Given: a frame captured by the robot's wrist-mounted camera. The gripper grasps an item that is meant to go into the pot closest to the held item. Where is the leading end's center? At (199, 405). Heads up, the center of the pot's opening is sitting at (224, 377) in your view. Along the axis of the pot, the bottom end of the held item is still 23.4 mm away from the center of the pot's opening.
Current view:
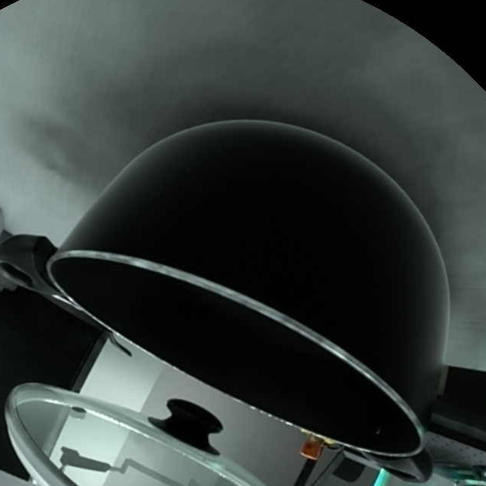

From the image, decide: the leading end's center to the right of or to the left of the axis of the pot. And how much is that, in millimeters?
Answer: left, 6.1 mm
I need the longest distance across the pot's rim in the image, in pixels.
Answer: 410 px
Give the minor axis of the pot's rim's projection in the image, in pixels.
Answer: 85 px
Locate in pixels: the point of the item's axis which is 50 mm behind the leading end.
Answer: (169, 464)
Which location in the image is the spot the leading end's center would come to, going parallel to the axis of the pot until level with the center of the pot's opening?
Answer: (213, 378)
